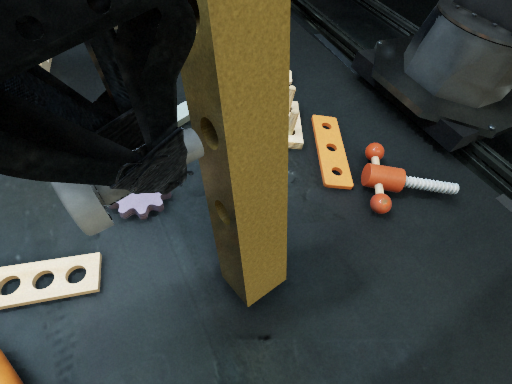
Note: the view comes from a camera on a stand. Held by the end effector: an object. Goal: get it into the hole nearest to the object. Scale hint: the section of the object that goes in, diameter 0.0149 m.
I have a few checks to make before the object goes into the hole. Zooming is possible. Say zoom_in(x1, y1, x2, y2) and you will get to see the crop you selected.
zoom_in(40, 50, 250, 260)
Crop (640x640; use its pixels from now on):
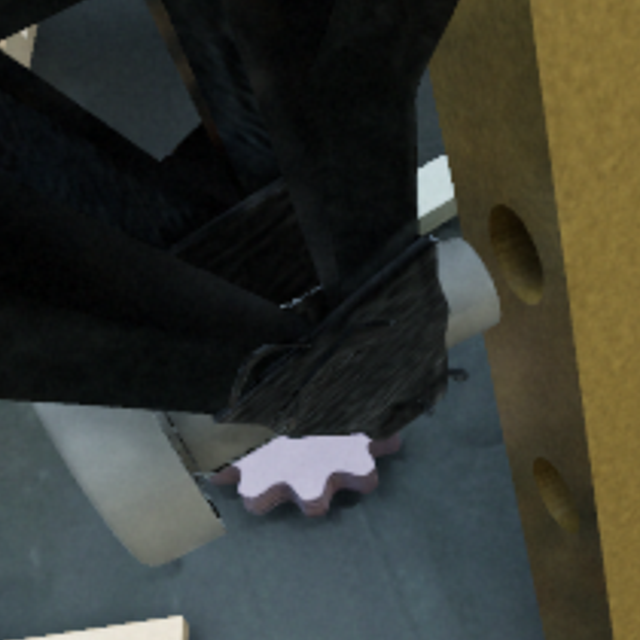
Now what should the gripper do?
Tilt the object's tail end 3° toward the top of the picture and 2° toward the viewer, pivoting on its leading end. Move the object 1.6 mm toward the top of the picture and 1.5 mm away from the viewer. Then push it straight in.
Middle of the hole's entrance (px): [515, 255]
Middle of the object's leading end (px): [476, 281]
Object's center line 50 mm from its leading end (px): [128, 437]
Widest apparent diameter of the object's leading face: 97 px
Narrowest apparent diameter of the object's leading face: 29 px
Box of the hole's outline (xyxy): [489, 203, 543, 304]
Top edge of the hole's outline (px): [495, 204]
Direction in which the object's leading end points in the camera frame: [0.79, -0.46, 0.40]
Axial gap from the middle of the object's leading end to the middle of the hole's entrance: 8.0 mm
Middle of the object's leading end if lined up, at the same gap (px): [469, 272]
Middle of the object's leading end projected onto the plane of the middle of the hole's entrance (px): [523, 263]
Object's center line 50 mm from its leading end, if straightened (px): [116, 417]
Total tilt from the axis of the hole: 4°
